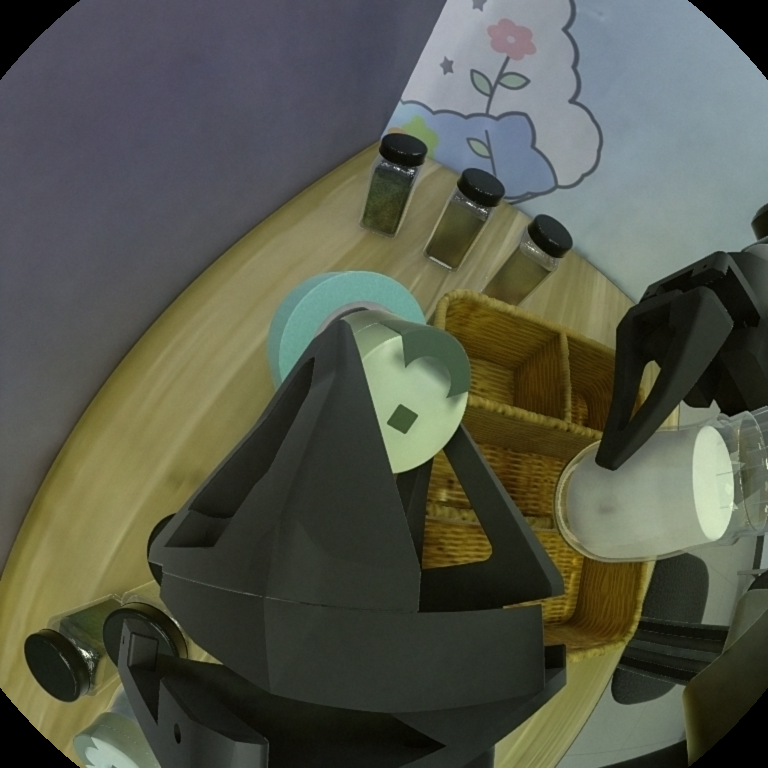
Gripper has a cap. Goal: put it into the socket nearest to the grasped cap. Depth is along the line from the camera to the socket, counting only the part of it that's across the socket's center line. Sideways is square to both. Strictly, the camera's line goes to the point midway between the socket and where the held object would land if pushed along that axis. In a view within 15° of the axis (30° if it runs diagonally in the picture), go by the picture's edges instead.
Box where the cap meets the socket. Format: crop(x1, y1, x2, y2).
crop(200, 260, 490, 550)
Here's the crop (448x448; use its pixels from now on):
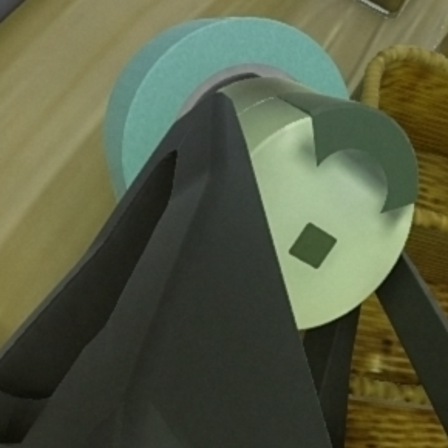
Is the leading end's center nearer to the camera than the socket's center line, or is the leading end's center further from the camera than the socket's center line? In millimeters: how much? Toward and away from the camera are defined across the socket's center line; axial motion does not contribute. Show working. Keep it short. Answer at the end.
Leading end at (260, 182), socket at (249, 147)
Gap along the axis ≈ 55.6 mm
Pushed straight in, it lands at (183, 136)
Its miss has a component of 63.5 px nearer to the camera
Scale that way ≈ 2.67 px/mm
Offset = 63.5 / 2.67 = 23.8 mm
Final answer: nearer, 23.8 mm
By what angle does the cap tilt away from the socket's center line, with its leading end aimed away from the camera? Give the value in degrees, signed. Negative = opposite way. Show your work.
If it were straight, the cap would be seen about 32° from end-on
It's seen about 31° from end-on
Its back end leans 32 - 31 = 1° nearer to the camera, so its leading end points further from the camera
Final answer: +1
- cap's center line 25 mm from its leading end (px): (313, 222)
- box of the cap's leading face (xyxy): [157, 77, 348, 275]
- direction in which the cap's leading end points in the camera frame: [-0.45, -0.33, 0.83]
